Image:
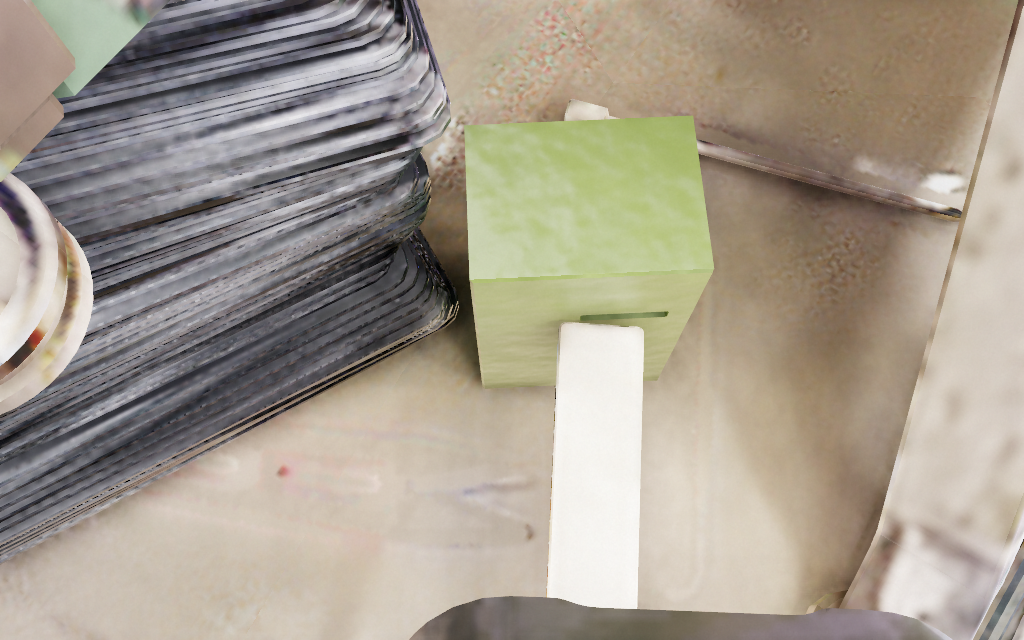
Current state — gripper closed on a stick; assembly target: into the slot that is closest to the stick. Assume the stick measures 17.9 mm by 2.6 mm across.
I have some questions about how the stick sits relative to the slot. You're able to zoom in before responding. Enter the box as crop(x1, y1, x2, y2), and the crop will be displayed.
crop(340, 200, 750, 610)
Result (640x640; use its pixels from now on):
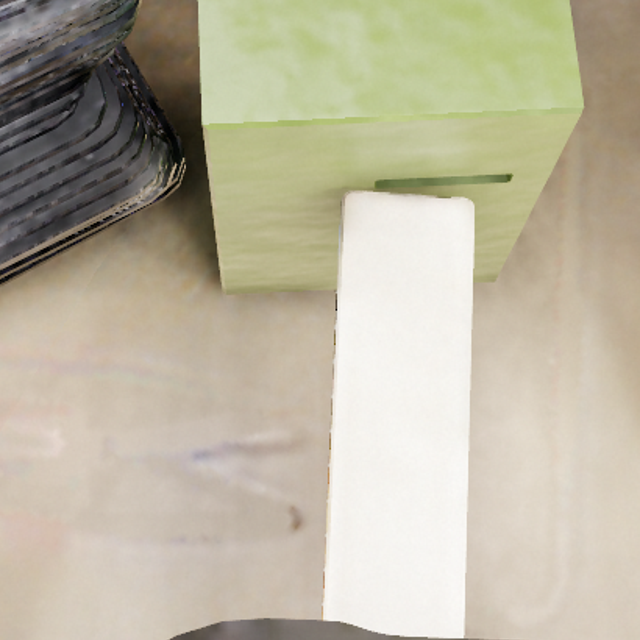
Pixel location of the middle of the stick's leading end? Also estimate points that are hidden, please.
(407, 195)
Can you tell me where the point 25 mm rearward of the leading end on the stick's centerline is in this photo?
(401, 381)
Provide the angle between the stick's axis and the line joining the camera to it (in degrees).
79
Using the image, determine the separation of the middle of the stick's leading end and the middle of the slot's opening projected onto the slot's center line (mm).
1.7
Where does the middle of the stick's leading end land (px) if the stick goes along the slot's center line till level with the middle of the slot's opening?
(406, 183)
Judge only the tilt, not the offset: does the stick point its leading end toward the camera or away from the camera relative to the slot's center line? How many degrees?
8° toward
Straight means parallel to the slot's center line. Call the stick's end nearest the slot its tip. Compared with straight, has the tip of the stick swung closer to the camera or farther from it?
closer
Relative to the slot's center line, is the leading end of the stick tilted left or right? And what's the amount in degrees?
7° right
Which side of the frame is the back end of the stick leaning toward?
Left
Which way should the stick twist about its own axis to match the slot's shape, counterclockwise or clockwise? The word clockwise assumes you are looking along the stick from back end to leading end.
counterclockwise
